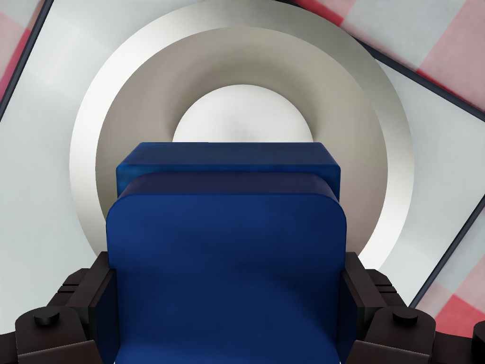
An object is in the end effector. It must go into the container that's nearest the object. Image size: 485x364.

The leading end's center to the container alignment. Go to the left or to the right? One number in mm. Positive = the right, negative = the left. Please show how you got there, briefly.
Leading end at (231, 228), container at (240, 178)
Gap along the axis ≈ 23.6 mm
Pushed straight in, it lands at (233, 210)
Its miss has a component of 7.4 px to the left
Scale that way ≈ 2.51 px/mm
Offset = 7.4 / 2.51 = 2.9 mm
Answer: 2.9
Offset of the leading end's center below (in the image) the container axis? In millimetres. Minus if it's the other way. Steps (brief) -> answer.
Leading end at (231, 228), container at (240, 178)
Gap along the axis ≈ 23.6 mm
Pushed straight in, it lands at (233, 210)
Its miss has a component of 31.8 px toward the bottom of the picture
Scale that way ≈ 2.43 px/mm
Offset = 31.8 / 2.43 = 13.1 mm
Answer: 13.1
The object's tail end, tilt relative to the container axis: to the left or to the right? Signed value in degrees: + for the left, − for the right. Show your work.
Leading end at (231, 228)
50 mm back along its center line: (227, 290)
If it were straight, that would be at (224, 287)
The difference has a component of 3.3 px to the right
At about 3.68 px/mm, that's 3.3 / 3.68 = 0.9 mm
Its tail end leans asin(0.9 / 50) = 1° that way, so its leading end points to the left
Answer: -1
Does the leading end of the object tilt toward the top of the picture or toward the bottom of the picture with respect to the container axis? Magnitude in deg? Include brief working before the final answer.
Leading end at (231, 228)
50 mm back along its center line: (227, 290)
If it were straight, that would be at (224, 287)
The difference has a component of 3.1 px toward the bottom of the picture
At about 3.41 px/mm, that's 3.1 / 3.41 = 0.9 mm
Its tail end leans asin(0.9 / 50) = 1° that way, so its leading end points toward the top of the picture
Answer: 1° up
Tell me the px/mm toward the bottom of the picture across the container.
2.5
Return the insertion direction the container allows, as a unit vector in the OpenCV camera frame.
[0.02, -0.24, 0.97]
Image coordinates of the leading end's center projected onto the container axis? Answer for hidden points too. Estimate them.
(239, 193)
